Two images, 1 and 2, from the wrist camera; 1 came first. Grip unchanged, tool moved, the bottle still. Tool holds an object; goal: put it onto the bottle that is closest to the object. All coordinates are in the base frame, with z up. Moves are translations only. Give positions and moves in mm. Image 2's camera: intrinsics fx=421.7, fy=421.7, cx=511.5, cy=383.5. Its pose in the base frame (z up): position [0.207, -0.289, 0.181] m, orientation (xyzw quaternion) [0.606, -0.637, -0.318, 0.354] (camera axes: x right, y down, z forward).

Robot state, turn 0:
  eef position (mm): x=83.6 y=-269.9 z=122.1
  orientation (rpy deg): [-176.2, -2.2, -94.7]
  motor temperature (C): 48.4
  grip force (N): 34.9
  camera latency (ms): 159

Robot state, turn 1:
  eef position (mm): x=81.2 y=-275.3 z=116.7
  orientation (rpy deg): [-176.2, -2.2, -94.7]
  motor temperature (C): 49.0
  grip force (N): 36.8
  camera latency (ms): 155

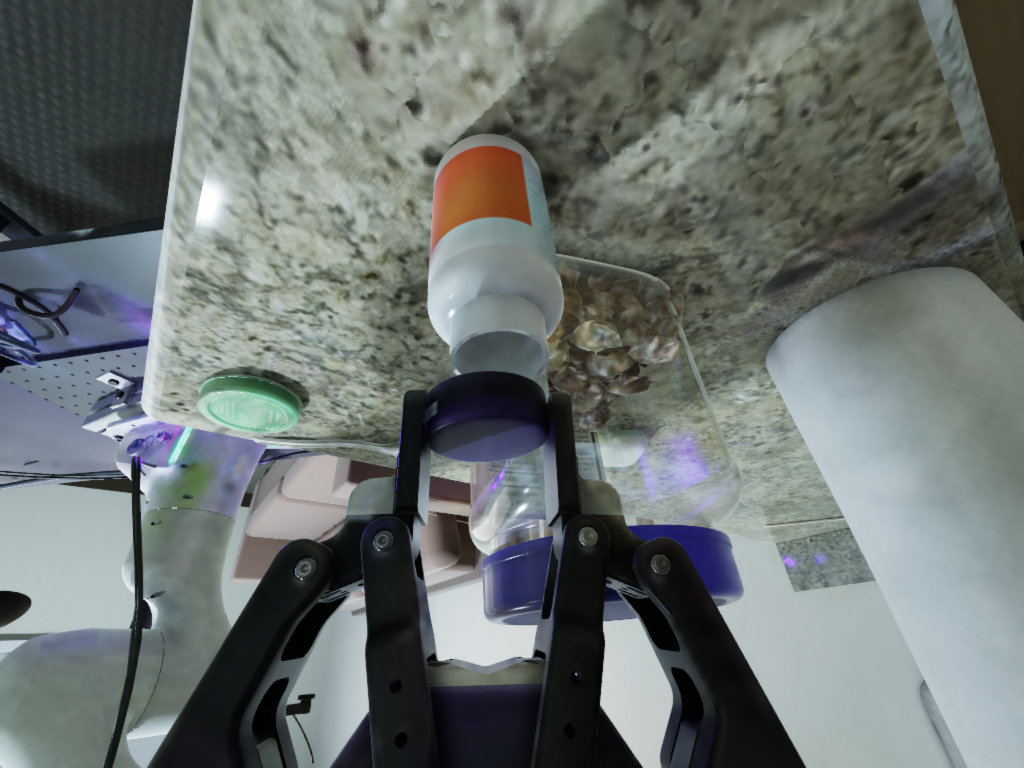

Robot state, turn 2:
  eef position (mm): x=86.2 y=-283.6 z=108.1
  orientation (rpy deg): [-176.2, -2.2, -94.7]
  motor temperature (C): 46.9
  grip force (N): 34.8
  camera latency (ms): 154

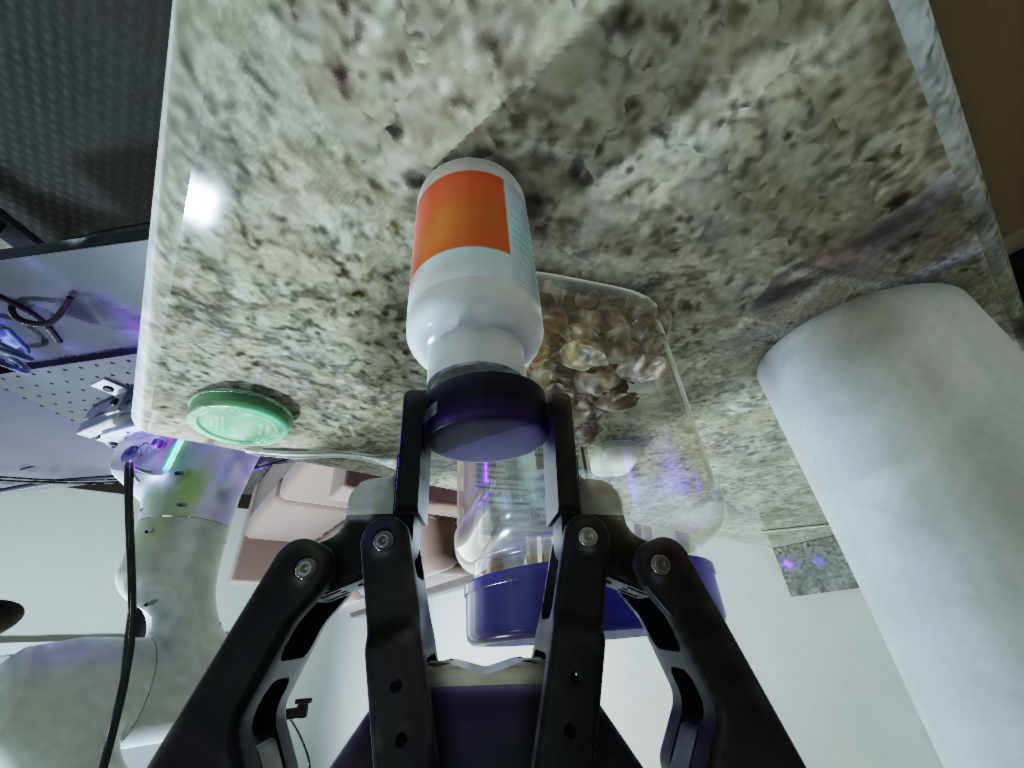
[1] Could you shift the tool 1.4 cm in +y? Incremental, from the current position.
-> x=0.0 y=14.0 z=0.0

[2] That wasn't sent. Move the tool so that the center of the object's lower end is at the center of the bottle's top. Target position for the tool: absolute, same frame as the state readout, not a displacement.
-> x=86.3 y=-280.8 z=103.9

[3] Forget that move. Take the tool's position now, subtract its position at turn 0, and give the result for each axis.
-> x=2.6 y=-13.7 z=-14.0

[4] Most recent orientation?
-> [-176.2, -2.2, -94.7]
